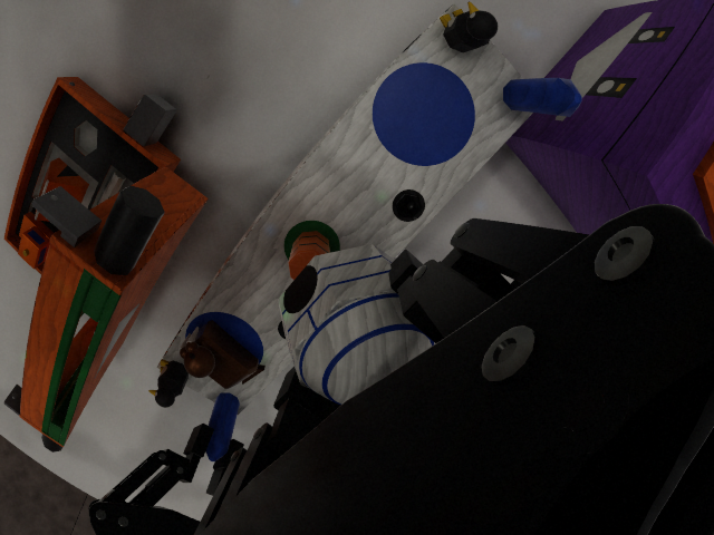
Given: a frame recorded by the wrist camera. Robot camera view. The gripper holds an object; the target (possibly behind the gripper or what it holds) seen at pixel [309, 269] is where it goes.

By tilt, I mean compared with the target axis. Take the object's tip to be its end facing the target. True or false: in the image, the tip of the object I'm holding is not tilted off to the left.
False
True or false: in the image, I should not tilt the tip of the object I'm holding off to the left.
True
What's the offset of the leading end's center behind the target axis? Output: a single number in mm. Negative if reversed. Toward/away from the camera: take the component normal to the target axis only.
-4.5
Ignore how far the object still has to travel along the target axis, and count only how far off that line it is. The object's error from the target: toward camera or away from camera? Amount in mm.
Toward camera, 4.5 mm.
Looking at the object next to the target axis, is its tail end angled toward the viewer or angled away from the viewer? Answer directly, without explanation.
away
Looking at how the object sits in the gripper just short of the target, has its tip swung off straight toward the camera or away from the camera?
Its tip has swung 9° toward the camera.
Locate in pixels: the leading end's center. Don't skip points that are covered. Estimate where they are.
[345, 304]
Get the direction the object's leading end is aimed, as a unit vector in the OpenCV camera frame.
[-0.35, -0.55, 0.76]
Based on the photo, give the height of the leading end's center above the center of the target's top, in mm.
31.4 mm
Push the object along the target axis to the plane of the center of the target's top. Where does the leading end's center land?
[342, 259]
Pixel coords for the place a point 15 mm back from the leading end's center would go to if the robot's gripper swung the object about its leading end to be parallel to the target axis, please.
[347, 334]
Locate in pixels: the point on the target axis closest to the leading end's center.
[303, 315]
